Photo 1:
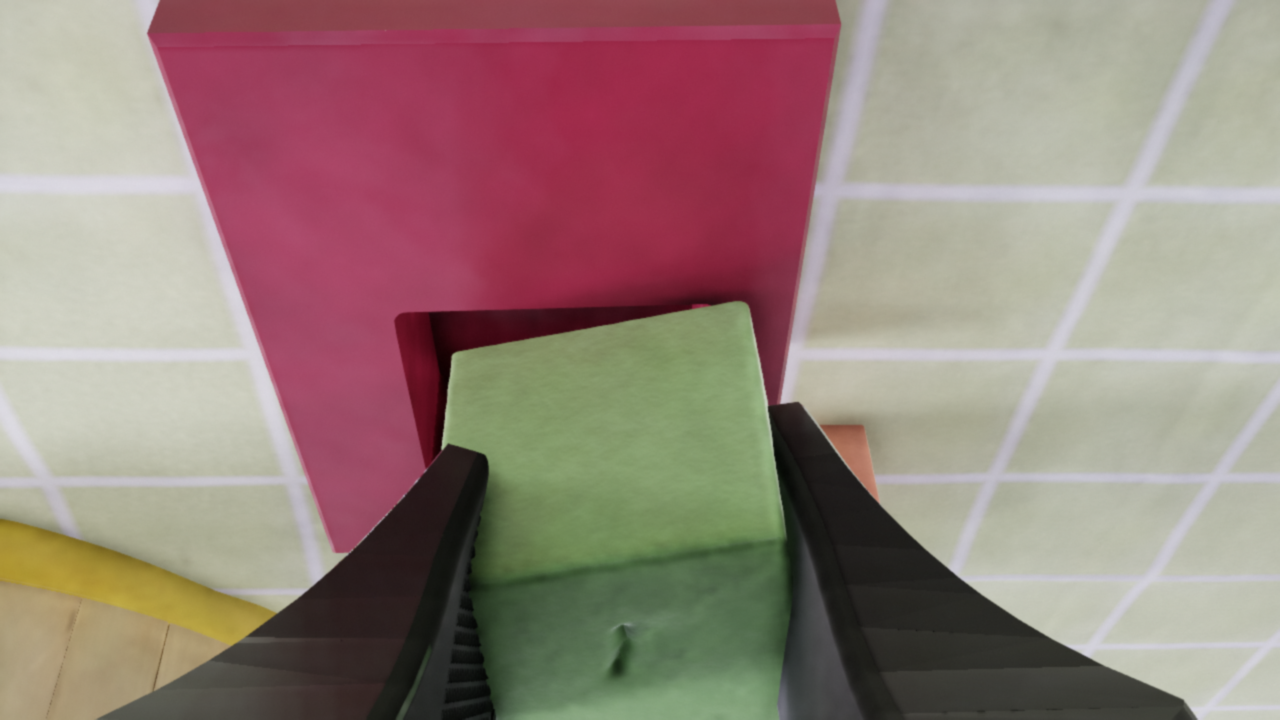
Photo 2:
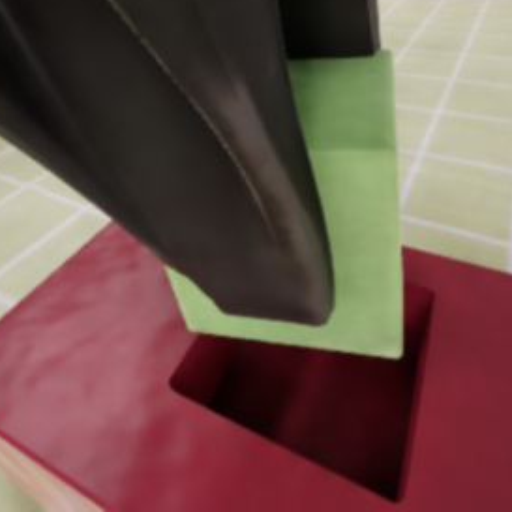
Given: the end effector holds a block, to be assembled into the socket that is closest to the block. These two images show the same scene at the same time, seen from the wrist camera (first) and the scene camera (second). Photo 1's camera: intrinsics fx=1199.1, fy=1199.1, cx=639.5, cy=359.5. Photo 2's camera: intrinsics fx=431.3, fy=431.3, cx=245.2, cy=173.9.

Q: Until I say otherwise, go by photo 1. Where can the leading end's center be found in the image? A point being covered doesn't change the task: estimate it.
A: (627, 424)
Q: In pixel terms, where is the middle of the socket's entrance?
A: (559, 405)
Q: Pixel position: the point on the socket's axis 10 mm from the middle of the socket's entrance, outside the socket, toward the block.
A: (559, 467)
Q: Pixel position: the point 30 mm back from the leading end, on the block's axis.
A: (631, 633)
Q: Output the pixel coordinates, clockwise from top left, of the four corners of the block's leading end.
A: (446, 349), (748, 298), (785, 489), (527, 528)
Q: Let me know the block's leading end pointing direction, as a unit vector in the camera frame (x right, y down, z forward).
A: [-0.02, -0.70, 0.71]
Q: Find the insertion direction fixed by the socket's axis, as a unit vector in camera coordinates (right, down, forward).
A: [-0.04, -0.76, 0.64]
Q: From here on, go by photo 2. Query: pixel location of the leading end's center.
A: (301, 263)
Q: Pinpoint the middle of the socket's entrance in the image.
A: (312, 334)
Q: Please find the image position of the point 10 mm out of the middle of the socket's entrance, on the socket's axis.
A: (313, 296)
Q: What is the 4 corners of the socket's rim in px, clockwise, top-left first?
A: (262, 238), (441, 290), (402, 506), (162, 386)
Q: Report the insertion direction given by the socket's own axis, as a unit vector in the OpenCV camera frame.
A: [0.08, 0.83, 0.55]
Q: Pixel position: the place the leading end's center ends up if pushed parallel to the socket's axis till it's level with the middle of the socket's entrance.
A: (302, 290)
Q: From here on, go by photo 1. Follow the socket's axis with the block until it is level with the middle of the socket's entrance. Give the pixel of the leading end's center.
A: (625, 377)
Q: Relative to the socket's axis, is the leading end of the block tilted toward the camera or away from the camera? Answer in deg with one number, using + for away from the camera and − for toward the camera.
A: 5
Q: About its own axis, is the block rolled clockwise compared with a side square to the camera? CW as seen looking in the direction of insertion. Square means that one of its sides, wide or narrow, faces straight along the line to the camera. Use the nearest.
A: no
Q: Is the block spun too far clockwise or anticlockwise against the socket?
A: anticlockwise
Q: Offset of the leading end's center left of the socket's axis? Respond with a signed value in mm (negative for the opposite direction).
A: -8.6
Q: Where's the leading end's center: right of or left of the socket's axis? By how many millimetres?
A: right, 8.6 mm
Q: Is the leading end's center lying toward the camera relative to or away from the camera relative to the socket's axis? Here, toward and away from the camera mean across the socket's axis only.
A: toward
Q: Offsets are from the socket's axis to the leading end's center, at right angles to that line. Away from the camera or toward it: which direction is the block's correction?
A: Away from the camera.
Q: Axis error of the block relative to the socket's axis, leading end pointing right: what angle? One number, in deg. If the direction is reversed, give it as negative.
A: 1
